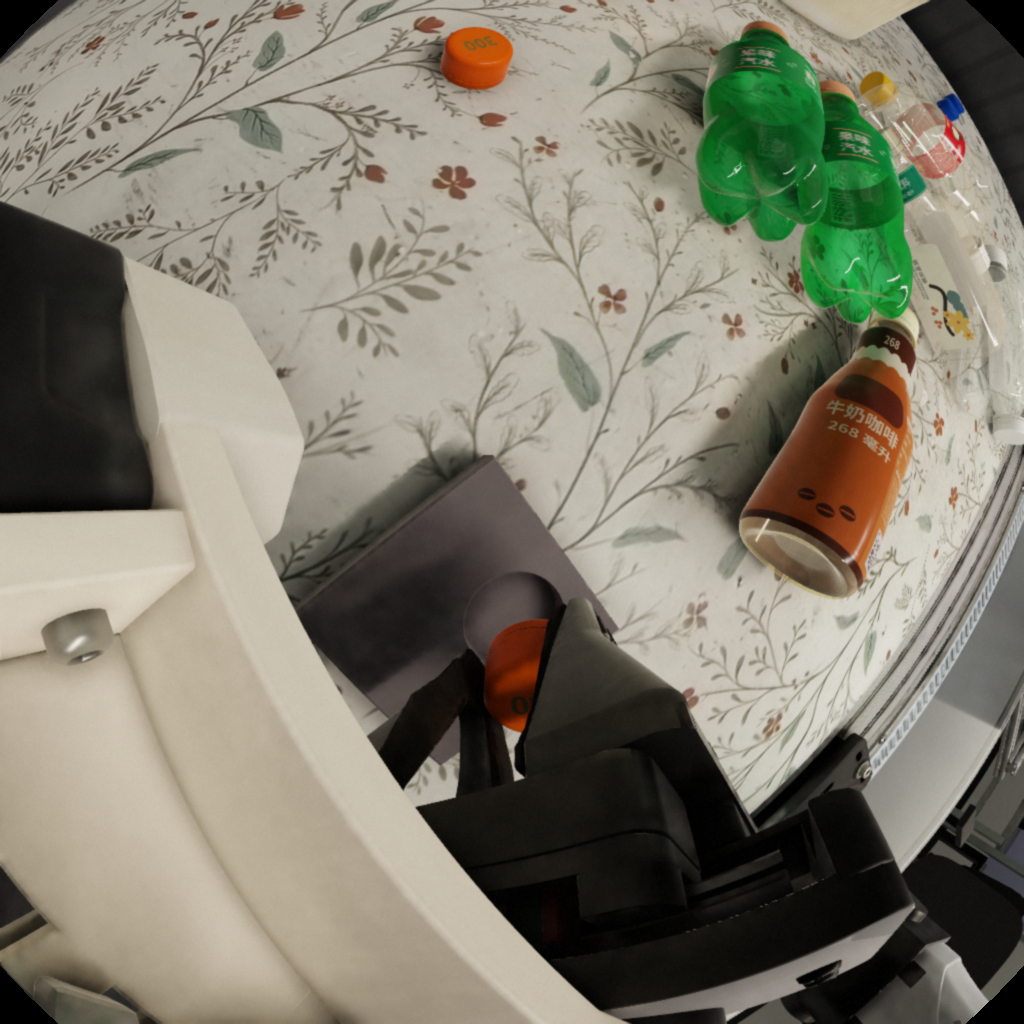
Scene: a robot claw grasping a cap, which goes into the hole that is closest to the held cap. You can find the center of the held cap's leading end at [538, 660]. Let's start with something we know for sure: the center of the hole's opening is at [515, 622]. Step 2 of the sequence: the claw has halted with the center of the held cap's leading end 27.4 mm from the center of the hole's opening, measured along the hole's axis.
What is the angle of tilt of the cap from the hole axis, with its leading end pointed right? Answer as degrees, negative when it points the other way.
14
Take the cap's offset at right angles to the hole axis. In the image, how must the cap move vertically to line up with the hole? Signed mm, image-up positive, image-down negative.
+2.1 mm
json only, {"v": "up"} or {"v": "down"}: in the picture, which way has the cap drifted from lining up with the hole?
{"v": "down"}
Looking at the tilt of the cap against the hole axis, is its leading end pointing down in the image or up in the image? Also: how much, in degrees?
Up, 16°
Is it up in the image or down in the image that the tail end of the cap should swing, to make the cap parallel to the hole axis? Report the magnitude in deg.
Up, 16°
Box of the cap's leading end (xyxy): [486, 618, 589, 696]
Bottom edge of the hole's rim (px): [515, 669]
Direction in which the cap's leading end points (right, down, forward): [0.03, -0.39, 0.92]
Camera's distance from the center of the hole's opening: 16.3 cm
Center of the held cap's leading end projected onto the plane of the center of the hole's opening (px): [516, 627]
